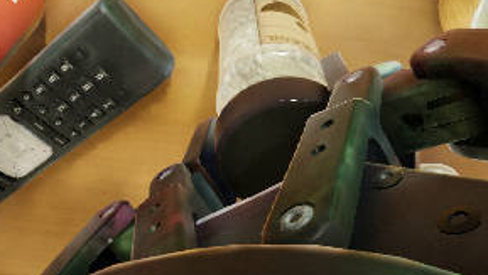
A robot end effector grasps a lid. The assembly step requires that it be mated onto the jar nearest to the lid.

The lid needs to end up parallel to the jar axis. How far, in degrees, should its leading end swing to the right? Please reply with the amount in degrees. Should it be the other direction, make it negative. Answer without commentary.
2
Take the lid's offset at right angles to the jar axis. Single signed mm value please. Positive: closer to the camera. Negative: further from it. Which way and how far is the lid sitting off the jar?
3
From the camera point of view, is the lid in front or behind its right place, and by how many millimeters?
In front, 3 mm
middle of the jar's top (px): (275, 107)
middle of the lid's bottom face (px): (281, 134)
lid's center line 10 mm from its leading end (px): (286, 154)
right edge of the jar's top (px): (334, 96)
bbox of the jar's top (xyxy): [217, 54, 334, 151]
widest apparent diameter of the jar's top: 118 px
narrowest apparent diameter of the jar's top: 96 px
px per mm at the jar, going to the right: 2.7
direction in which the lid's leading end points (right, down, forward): [-0.05, -0.61, 0.79]
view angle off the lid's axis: 39°
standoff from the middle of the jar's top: 2.2 cm
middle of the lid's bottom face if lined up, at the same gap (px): (281, 143)
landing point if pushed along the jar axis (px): (275, 99)
